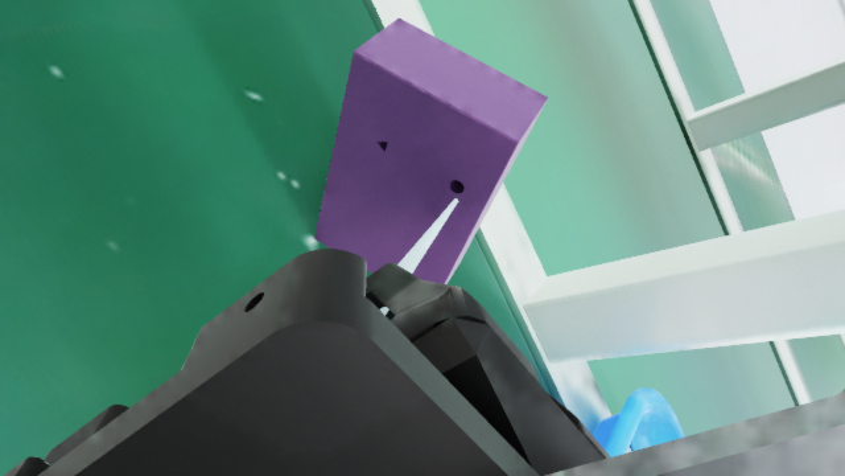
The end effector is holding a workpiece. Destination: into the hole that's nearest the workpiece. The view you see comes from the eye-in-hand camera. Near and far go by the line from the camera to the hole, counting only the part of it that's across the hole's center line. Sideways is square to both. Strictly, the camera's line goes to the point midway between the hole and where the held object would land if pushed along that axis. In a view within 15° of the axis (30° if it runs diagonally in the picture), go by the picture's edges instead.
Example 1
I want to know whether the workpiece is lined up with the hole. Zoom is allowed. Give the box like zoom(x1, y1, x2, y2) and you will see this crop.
zoom(390, 150, 540, 300)
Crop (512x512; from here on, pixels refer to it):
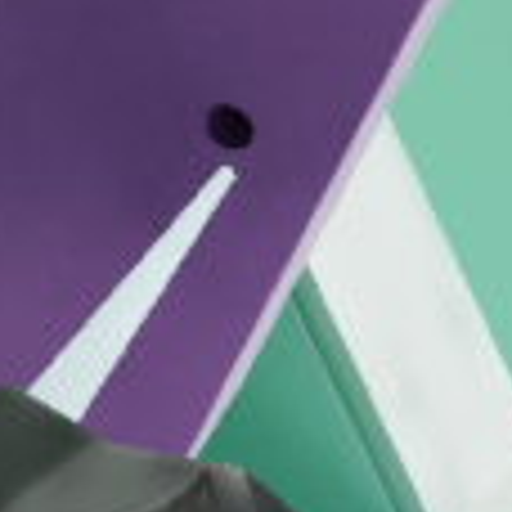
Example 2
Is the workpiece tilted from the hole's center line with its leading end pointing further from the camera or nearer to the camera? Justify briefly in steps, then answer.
If it were straight, the workpiece would be seen about 43° from end-on
It's seen about 58° from end-on
Its tail end leans 58 - 43 = 15° further from the camera, so its leading end points nearer to the camera
Answer: nearer
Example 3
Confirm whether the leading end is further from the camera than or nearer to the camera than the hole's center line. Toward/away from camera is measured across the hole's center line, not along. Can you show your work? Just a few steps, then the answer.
Leading end at (228, 172), hole at (228, 127)
Gap along the axis ≈ 10.3 mm
Pushed straight in, it lands at (270, 112)
Its miss has a component of 37.0 px nearer to the camera
Scale that way ≈ 7.97 px/mm
Offset = 37.0 / 7.97 = 4.6 mm
Answer: nearer
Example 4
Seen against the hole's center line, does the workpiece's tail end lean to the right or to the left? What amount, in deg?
1° left
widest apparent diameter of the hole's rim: 54 px
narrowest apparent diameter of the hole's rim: 41 px
